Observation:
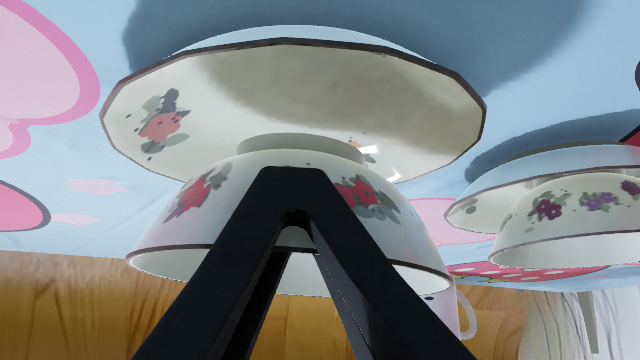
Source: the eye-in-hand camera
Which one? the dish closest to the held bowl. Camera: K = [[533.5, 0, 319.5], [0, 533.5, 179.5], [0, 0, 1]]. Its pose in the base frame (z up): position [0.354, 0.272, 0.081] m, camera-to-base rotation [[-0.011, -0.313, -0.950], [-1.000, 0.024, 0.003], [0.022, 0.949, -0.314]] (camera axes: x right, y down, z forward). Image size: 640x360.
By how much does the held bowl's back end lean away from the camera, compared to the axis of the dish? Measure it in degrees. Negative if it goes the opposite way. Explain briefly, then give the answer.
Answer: If it were straight, the held bowl would be seen about 69° from end-on
It's seen about 70° from end-on
Its back end leans 70 - 69 = 1° further from the camera, so its leading end points nearer to the camera
Answer: +1

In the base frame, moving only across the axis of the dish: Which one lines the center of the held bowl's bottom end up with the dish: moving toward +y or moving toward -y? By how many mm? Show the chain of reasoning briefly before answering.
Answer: Move to the right ≈ -1.1 mm, along [-0.04, -1.00, 0.00]
Move further from the camera ≈ 2.1 mm, along [-1.00, 0.04, 0.00]
y: -1.1 × -1.0 + 2.1 × 0.04 = 1.2 mm
Answer: 1.2 mm +y

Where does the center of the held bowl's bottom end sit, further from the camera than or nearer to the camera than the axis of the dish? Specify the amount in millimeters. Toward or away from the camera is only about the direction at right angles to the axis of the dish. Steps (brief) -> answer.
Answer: Leading end at (300, 158), dish at (296, 144)
Gap along the axis ≈ 5.4 mm
Pushed straight in, it lands at (300, 141)
Its miss has a component of 2.5 px nearer to the camera
Scale that way ≈ 1.21 px/mm
Offset = 2.5 / 1.21 = 2.1 mm
Answer: 2.1 mm nearer

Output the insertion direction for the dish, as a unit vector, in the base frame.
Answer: [0.00, 0.00, -1.00]

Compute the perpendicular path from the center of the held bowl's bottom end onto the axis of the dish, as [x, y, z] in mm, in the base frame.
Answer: [-2.0, 1.2, 0.0]

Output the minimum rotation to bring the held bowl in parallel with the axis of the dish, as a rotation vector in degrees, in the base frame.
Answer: [5, 0, 0]
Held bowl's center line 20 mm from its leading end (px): (295, 221)
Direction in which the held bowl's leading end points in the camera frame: [0.06, -0.95, 0.31]
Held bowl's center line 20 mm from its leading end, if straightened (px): (301, 221)
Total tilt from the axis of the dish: 5 degrees
